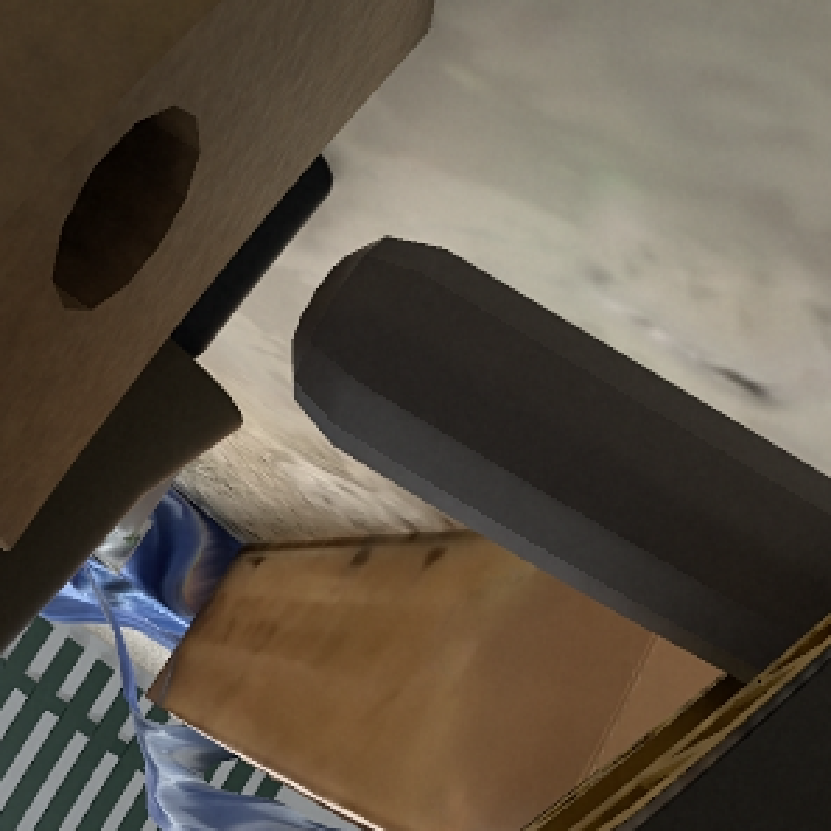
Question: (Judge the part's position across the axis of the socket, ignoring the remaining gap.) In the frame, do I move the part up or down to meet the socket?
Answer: down
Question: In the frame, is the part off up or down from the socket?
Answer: up
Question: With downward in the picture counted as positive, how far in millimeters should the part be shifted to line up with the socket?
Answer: +2.6 mm
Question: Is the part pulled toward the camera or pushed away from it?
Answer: pushed
